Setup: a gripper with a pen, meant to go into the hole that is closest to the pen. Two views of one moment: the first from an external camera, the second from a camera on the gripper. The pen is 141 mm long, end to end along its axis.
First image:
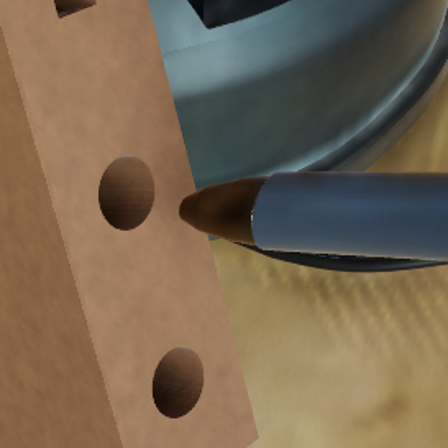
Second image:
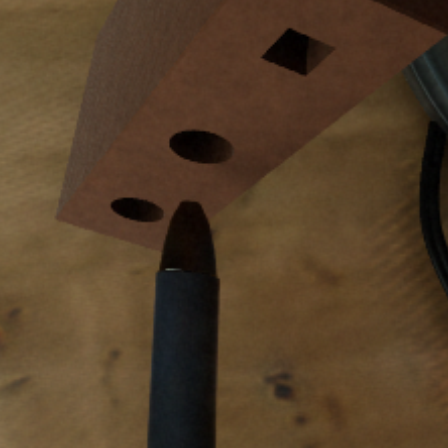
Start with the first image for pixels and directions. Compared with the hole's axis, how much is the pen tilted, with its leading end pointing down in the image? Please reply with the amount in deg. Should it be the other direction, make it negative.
-1.5

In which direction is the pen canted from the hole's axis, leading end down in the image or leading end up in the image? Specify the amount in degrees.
1.5° up

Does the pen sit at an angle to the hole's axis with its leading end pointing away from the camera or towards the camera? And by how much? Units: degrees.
9.1° towards

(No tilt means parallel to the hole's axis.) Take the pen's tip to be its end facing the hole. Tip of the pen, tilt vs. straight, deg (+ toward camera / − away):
9.1°

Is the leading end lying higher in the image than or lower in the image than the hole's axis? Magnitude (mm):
2 mm lower

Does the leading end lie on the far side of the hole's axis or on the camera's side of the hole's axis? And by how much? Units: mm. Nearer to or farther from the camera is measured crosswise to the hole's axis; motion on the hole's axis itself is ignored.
1 mm to the far side

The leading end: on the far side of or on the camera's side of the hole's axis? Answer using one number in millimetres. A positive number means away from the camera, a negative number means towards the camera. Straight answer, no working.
1
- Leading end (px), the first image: [183, 209]
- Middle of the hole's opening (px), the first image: [127, 193]
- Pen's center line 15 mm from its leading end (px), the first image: [293, 212]
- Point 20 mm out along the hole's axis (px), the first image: [247, 191]
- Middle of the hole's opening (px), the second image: [201, 147]
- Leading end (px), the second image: [190, 201]
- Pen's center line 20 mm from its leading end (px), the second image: [185, 324]
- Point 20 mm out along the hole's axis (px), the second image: [185, 259]
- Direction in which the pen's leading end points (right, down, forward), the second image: [0.05, -0.95, 0.31]
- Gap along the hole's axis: 9 mm
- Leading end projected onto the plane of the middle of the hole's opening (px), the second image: [197, 154]
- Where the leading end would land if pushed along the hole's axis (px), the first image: [133, 209]
